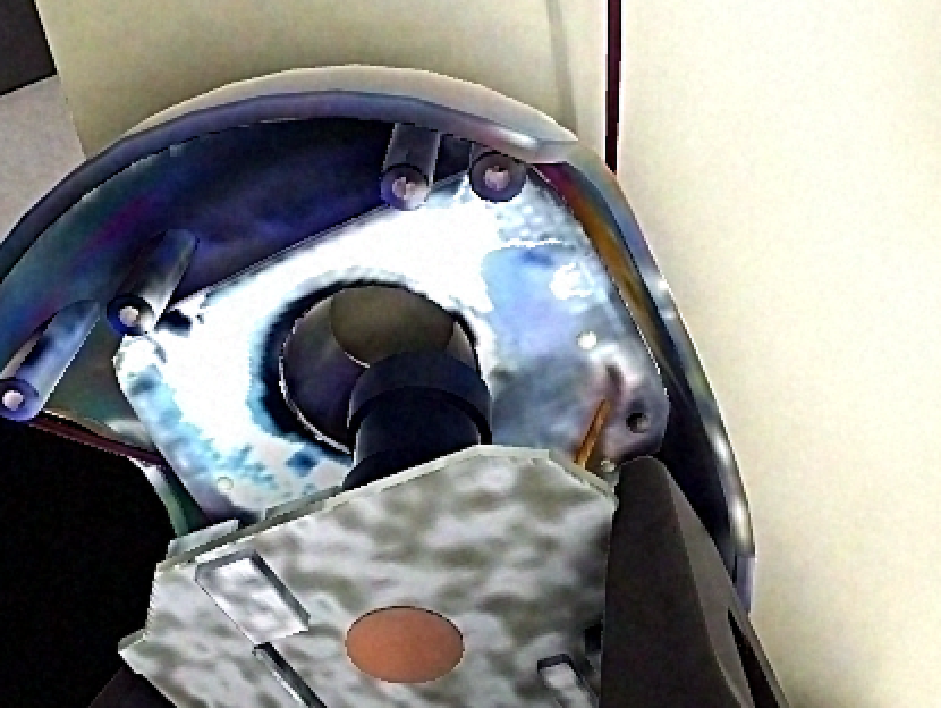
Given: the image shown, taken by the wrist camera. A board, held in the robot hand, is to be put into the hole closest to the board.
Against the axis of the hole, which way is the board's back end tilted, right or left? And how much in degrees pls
right, 3°
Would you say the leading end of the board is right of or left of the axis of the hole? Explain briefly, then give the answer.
Leading end at [421, 401], hole at [380, 376]
Gap along the axis ≈ 5.2 mm
Pushed straight in, it lands at [425, 378]
Its miss has a component of 44.9 px right
Scale that way ≈ 8.45 px/mm
Offset = 44.9 / 8.45 = 5.3 mm
So: right
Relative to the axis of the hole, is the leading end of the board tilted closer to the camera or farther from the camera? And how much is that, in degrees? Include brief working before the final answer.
Leading end at [421, 401]
30 mm back along its center line: [406, 616]
If it were straight, that would be at [396, 576]
The difference has a component of 40.5 px farther from the camera
At about 8.29 px/mm, that's 40.5 / 8.29 = 4.9 mm
Its back end leans asin(4.9 / 30) = 9° that way, so its leading end points closer to the camera
So: closer, 9°
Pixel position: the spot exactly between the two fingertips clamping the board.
[422, 576]
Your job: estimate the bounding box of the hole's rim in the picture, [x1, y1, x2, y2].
[279, 287, 480, 459]
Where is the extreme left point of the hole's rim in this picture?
[279, 359]
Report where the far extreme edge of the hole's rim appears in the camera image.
[366, 458]
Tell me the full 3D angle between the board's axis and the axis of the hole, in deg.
10°
